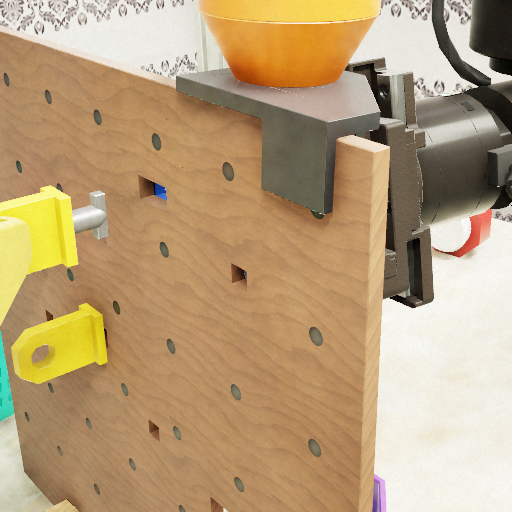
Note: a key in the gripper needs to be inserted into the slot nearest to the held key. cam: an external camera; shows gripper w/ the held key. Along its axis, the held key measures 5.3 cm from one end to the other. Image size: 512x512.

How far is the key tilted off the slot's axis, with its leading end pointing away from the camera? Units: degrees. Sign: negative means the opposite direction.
-1
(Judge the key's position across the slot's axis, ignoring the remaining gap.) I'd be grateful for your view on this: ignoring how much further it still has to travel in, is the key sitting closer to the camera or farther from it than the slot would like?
farther
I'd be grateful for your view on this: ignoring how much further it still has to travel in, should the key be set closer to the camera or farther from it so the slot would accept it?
closer
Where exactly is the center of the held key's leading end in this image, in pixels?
[104, 213]
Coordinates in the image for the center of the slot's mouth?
[152, 193]
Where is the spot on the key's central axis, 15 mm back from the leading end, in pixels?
[64, 225]
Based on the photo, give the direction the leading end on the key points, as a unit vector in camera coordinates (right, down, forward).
[0.79, -0.27, 0.55]
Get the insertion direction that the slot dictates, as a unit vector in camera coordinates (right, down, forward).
[0.78, -0.28, 0.56]
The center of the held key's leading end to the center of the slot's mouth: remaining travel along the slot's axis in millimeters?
20 mm
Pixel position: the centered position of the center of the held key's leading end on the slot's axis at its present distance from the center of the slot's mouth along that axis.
[103, 207]
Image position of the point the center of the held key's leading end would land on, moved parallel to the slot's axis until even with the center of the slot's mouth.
[153, 199]
